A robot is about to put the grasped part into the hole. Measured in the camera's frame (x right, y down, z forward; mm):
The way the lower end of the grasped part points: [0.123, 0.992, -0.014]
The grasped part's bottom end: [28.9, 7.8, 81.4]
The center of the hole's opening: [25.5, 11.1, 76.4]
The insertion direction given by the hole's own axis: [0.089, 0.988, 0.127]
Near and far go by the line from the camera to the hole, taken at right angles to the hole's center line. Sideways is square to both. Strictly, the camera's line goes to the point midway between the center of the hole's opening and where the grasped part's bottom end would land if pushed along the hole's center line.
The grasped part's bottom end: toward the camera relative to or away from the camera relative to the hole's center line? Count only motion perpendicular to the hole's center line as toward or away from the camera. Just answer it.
Away

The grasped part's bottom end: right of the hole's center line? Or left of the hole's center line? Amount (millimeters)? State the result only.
Right, 1.7 mm

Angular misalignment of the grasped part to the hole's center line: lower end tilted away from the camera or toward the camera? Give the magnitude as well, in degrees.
Toward, 7°

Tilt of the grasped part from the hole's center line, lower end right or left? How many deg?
Right, 4°
